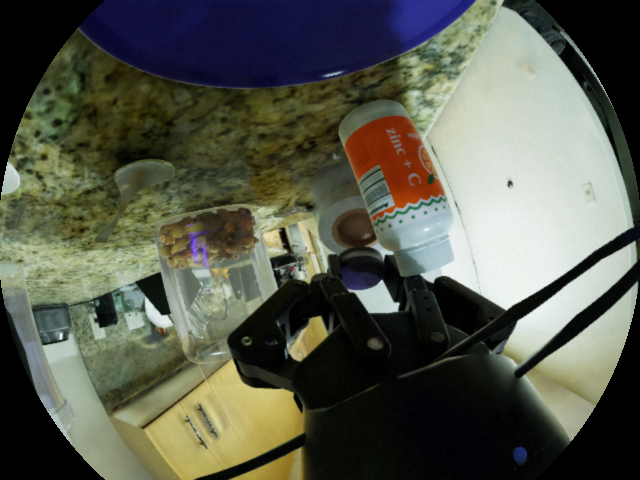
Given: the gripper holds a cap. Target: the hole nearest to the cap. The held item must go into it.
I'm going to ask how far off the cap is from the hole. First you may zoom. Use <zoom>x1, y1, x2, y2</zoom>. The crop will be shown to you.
<zoom>310, 170, 420, 280</zoom>
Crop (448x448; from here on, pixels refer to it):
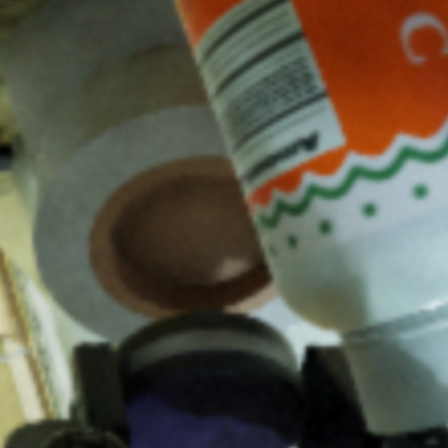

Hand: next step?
Shift the cap 0.35 cm to the right and 0.59 cm toward the viewer. Then slide it straight in.

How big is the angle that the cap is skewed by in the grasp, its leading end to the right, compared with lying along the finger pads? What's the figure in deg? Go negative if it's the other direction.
1

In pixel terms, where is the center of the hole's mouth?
[200, 247]

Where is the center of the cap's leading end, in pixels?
[199, 377]

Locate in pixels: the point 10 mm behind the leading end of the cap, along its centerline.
[204, 417]

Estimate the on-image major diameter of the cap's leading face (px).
198 px

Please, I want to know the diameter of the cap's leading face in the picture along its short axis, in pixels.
125 px

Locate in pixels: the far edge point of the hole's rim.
[208, 311]

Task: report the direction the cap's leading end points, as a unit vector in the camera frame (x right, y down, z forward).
[0.02, -0.70, 0.71]

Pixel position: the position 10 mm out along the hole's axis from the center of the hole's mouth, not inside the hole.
[204, 279]

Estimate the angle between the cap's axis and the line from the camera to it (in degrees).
51 degrees

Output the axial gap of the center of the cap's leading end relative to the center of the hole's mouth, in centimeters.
3.17 cm

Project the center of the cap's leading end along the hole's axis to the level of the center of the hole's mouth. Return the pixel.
[187, 269]

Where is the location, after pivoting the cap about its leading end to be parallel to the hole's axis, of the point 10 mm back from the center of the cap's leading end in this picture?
[204, 417]
